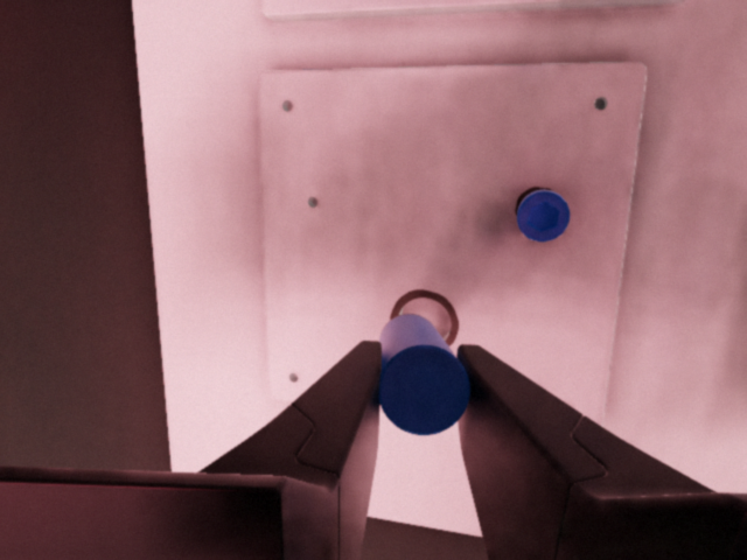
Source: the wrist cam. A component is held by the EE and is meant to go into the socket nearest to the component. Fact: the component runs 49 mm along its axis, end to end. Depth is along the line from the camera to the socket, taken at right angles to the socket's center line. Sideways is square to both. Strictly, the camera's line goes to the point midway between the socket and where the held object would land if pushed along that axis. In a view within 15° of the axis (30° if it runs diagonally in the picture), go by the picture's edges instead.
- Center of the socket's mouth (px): (424, 323)
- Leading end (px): (409, 343)
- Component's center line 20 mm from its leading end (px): (413, 357)
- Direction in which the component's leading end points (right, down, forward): [0.02, -0.05, 1.00]
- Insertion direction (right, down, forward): [0.24, -0.22, 0.94]
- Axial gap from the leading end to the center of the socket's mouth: 2.82 cm
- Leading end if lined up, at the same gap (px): (407, 355)
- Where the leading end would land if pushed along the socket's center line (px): (425, 313)

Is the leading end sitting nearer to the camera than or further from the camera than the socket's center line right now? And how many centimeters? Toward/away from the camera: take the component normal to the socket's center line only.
0.33 cm nearer

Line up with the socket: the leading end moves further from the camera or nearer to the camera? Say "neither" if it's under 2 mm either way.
Further

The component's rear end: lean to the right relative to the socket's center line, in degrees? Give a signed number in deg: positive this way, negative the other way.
7

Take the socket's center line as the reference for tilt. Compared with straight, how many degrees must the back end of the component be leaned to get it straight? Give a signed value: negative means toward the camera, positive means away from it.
+15°
